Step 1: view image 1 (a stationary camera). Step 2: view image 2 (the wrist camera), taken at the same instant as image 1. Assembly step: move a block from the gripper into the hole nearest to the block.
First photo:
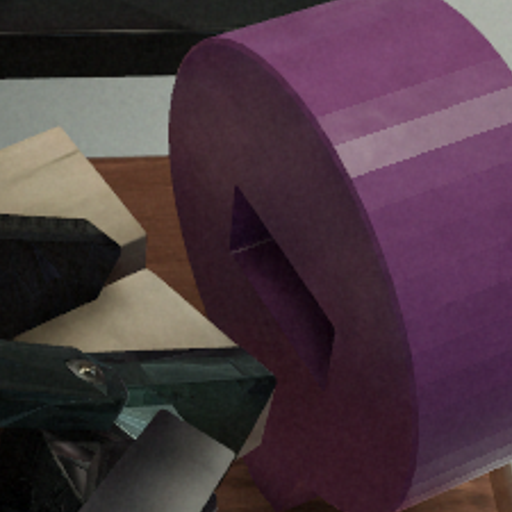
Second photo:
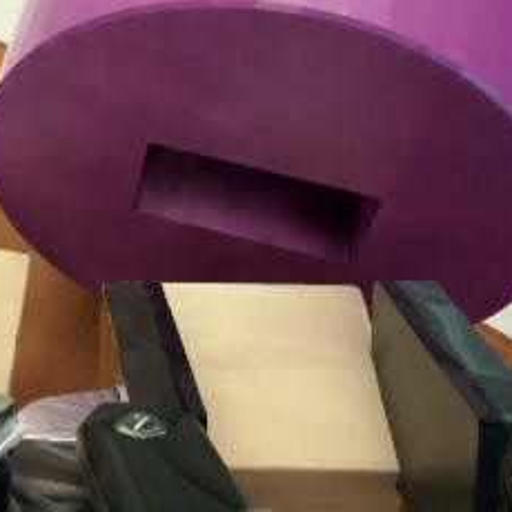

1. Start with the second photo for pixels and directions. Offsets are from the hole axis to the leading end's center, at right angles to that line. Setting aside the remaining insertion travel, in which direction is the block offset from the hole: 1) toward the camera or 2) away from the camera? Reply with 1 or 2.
2

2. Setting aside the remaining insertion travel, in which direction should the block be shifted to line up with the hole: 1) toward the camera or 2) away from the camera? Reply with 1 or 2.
1

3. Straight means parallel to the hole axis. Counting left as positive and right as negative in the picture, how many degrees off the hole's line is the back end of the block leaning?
-15°

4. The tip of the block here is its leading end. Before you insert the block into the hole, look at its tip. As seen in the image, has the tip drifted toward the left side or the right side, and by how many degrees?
The left side, 15 degrees

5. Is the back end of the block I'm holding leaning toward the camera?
Yes.

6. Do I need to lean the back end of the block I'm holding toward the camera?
No.

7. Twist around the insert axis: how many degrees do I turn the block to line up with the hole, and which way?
4°, clockwise

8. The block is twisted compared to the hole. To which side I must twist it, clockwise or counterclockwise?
Clockwise

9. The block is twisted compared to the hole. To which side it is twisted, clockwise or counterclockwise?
Counterclockwise

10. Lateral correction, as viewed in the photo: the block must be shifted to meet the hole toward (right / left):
Left

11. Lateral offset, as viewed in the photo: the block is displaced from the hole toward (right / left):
Right
